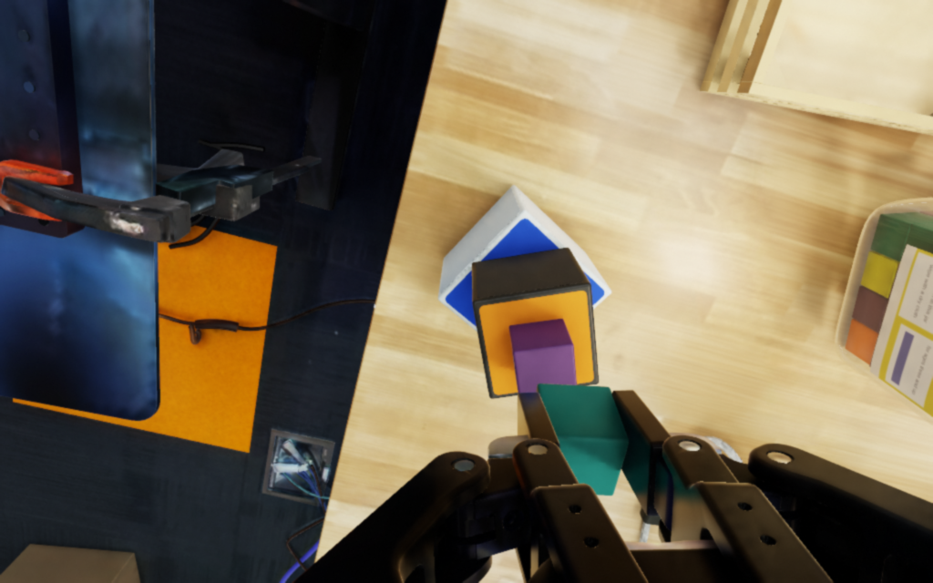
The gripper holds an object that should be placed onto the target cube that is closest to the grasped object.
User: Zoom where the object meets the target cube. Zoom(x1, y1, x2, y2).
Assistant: zoom(450, 250, 670, 470)
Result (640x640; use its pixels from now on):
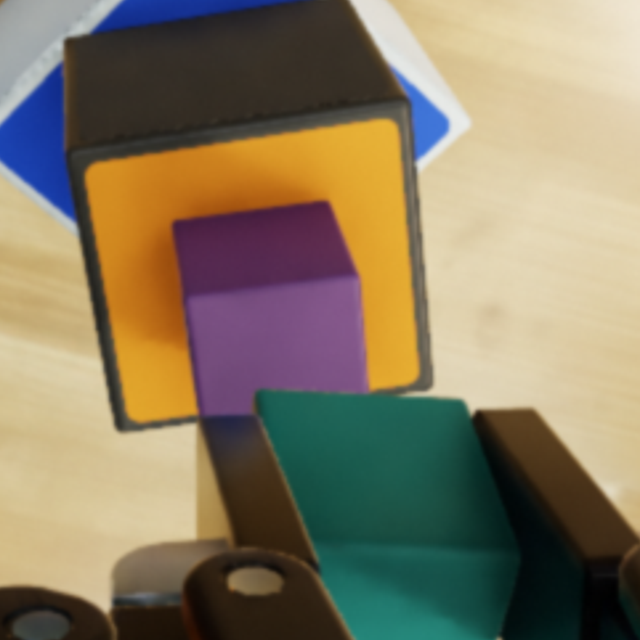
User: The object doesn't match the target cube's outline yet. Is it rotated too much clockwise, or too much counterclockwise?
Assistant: It's rotated too much clockwise.
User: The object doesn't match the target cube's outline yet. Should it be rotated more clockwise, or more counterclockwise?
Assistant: It should be rotated more counterclockwise.
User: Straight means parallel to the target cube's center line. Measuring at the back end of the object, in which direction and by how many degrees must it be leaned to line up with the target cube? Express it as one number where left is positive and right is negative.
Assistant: -2°
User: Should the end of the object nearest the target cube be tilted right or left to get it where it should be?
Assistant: left
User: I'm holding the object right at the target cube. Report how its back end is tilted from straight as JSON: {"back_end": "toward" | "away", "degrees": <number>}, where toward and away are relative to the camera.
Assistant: {"back_end": "away", "degrees": 6}
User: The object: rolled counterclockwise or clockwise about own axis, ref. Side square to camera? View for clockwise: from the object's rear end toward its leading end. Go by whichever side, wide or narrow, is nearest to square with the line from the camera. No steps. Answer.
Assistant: clockwise
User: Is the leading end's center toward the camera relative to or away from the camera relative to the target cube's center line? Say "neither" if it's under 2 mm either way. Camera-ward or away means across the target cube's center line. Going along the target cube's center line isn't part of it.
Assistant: toward
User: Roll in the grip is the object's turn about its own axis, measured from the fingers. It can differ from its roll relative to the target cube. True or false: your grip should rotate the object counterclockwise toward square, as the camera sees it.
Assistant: True
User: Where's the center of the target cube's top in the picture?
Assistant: x=279, y=362
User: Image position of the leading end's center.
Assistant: x=343, y=469
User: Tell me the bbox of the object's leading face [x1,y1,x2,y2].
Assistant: [227, 384, 466, 549]
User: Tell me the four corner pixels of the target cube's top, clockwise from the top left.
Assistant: x=182, y=297, x=361, y=274, x=373, y=423, x=201, y=445
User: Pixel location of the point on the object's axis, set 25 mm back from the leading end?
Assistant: x=383, y=633
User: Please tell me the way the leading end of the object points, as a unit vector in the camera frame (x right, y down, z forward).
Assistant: [0.01, -0.49, 0.87]
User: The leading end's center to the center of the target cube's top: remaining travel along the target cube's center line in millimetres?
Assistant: 33.5 mm
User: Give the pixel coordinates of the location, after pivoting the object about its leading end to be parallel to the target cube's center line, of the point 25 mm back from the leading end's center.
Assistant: x=386, y=614
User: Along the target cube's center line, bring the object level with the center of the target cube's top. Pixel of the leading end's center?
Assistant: x=300, y=326
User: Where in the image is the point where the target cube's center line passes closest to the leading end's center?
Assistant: x=318, y=509
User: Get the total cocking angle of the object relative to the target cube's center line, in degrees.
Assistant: 6°
